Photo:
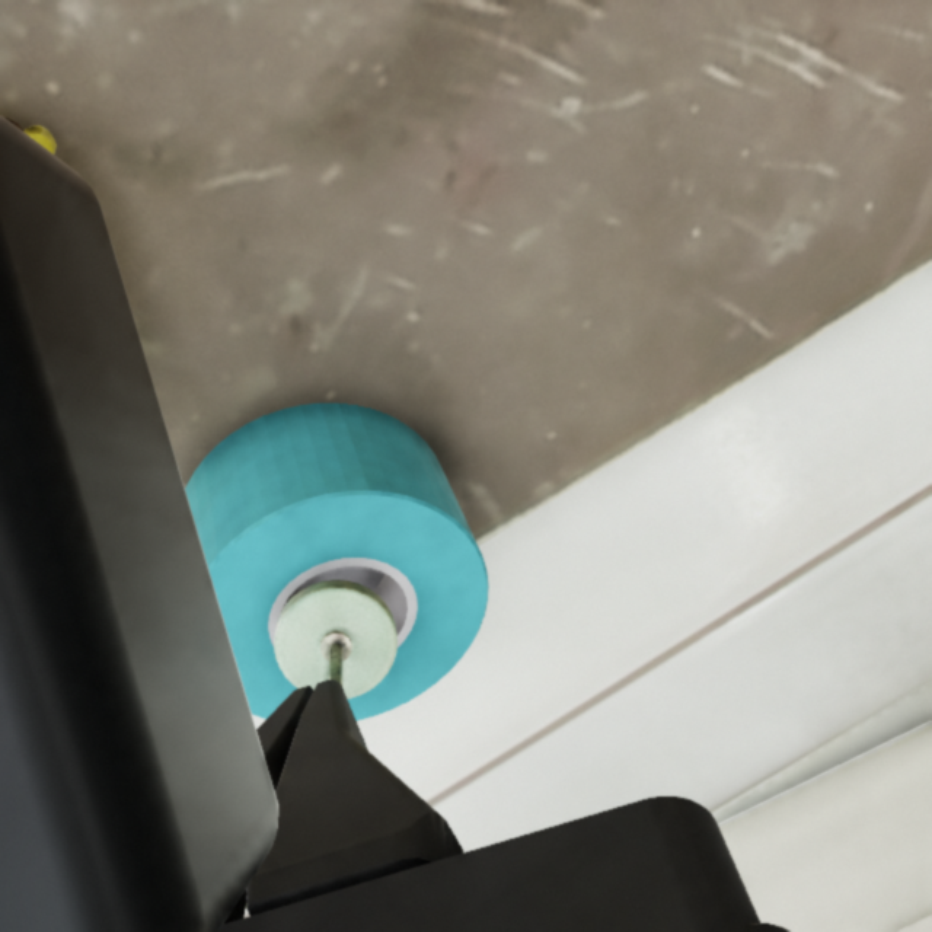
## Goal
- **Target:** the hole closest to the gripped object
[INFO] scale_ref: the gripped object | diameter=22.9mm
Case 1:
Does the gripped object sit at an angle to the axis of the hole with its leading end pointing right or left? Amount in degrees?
Right, 6°
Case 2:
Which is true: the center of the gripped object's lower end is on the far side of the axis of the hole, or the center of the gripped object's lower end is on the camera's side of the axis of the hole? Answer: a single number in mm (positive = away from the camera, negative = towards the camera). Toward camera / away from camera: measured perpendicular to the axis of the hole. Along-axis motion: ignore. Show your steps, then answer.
Leading end at [336, 635], hole at [344, 617]
Gap along the axis ≈ 4.5 mm
Pushed straight in, it lands at [332, 619]
Its miss has a component of 1.6 px towards the camera
Scale that way ≈ 3.85 px/mm
Offset = 1.6 / 3.85 = 0.4 mm
Answer: -0.4
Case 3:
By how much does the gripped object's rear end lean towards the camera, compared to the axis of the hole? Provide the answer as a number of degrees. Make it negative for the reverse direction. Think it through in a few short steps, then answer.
If it were straight, the gripped object would be seen about 43° from end-on
It's seen about 23° from end-on
Its rear end leans 43 - 23 = 20° towards the camera, so its leading end points away from the camera
Answer: 20
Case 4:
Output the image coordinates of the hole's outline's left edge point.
[280, 636]
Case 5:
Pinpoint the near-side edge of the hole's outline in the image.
[331, 569]
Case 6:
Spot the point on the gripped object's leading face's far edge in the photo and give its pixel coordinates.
[348, 689]
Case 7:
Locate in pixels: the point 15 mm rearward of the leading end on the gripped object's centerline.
[335, 668]
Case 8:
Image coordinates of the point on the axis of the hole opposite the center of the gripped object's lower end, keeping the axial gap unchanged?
[348, 633]
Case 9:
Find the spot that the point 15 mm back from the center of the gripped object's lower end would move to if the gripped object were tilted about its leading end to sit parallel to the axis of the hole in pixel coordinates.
[350, 690]
